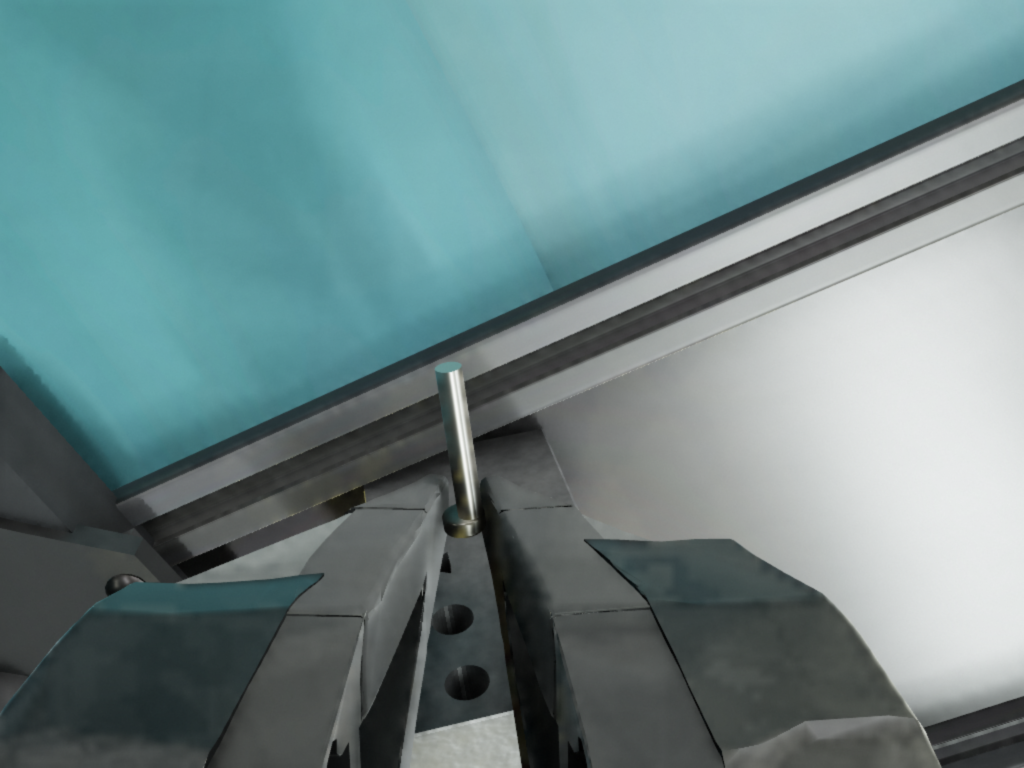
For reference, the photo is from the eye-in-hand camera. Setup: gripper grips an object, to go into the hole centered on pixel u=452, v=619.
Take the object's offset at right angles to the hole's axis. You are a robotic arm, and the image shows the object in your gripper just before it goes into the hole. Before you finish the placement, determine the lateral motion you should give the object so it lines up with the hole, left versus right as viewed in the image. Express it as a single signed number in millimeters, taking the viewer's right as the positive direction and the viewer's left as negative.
-4.6 mm
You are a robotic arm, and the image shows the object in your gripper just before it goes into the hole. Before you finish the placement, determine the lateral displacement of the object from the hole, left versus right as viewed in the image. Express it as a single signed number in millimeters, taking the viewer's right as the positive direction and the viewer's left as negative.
+4.6 mm
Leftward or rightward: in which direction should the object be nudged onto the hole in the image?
Leftward
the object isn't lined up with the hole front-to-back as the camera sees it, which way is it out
forward, toward the camera
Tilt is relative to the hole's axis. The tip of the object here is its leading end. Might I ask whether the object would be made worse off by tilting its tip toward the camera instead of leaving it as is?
Yes
